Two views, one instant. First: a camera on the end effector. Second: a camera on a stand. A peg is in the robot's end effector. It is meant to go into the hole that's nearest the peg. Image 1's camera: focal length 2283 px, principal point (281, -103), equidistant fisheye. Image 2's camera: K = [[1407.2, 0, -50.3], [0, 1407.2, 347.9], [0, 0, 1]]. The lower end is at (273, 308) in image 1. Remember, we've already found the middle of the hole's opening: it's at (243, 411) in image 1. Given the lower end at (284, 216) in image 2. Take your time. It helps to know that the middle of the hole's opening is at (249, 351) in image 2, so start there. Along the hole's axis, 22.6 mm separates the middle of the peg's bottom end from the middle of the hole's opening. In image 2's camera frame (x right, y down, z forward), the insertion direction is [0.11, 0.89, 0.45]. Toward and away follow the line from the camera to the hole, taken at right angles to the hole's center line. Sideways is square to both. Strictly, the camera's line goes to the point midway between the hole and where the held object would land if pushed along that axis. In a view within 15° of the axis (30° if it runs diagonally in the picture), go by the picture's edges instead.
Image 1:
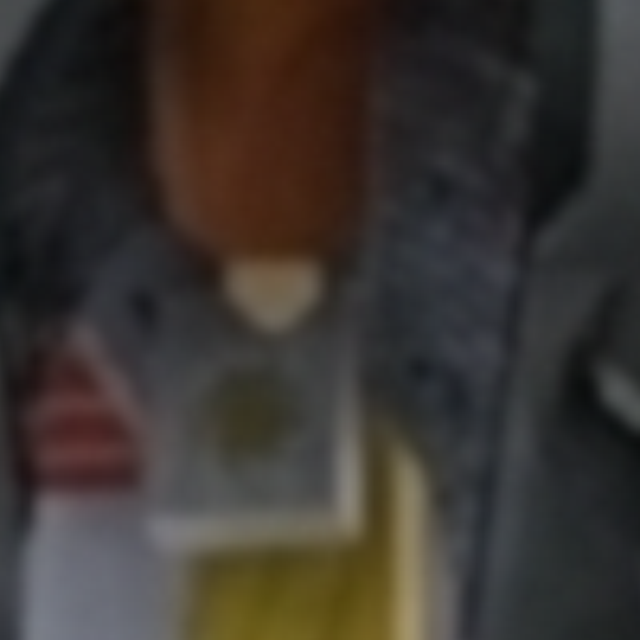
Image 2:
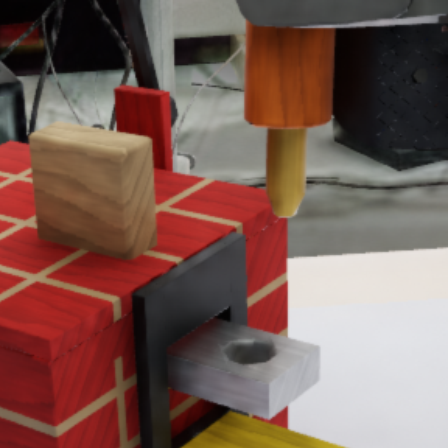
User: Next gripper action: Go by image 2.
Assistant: Tilt the peg's top 2° to the left and 13° toward the viewer, pivoting on its lower end. Move the peg 6 mm to the left and 5 mm toward the viewer. Then guide it straight in.
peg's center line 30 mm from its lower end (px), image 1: (269, 45)
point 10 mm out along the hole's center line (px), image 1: (213, 358)
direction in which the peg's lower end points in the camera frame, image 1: [0.00, 0.66, 0.75]
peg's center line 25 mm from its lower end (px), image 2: (289, 62)
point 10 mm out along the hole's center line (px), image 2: (248, 298)
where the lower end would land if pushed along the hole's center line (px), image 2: (285, 337)
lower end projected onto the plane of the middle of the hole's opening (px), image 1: (335, 433)
